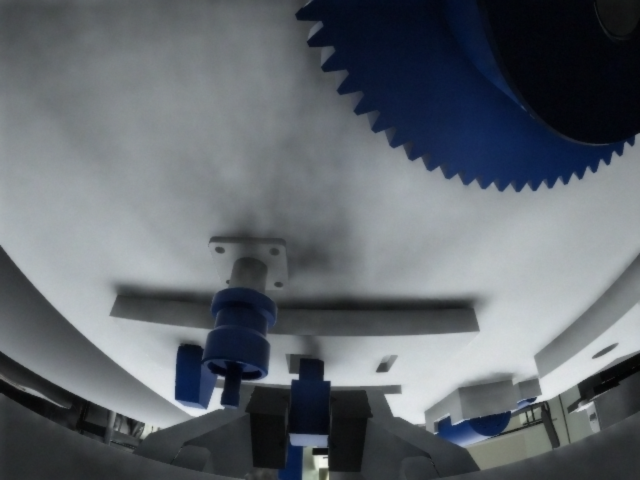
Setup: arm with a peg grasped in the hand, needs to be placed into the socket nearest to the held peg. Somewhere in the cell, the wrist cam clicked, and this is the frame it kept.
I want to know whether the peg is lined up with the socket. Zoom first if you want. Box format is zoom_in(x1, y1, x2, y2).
zoom_in(230, 330, 380, 480)
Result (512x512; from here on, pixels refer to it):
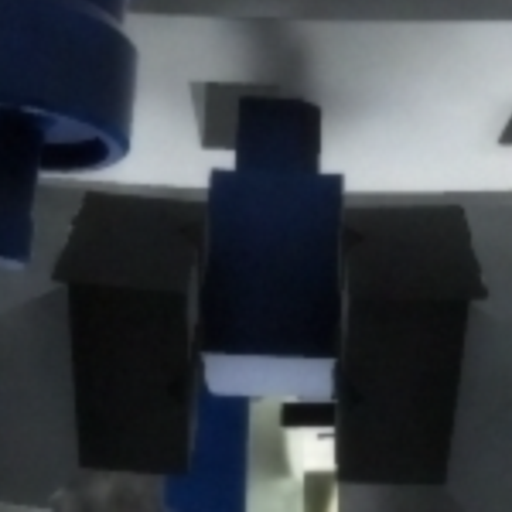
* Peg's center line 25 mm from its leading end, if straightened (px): [273, 378]
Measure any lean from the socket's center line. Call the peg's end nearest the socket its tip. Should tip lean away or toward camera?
toward
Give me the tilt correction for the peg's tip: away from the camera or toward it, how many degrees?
Toward the camera, 4°
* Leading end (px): [280, 132]
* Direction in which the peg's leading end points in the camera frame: [0.03, -0.67, 0.74]
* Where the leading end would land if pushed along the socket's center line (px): [281, 121]
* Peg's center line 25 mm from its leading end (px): [269, 375]
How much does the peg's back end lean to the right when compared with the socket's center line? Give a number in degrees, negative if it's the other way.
-1
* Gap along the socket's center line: 1.1 mm
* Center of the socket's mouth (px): [248, 120]
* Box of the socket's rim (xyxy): [190, 83, 302, 152]
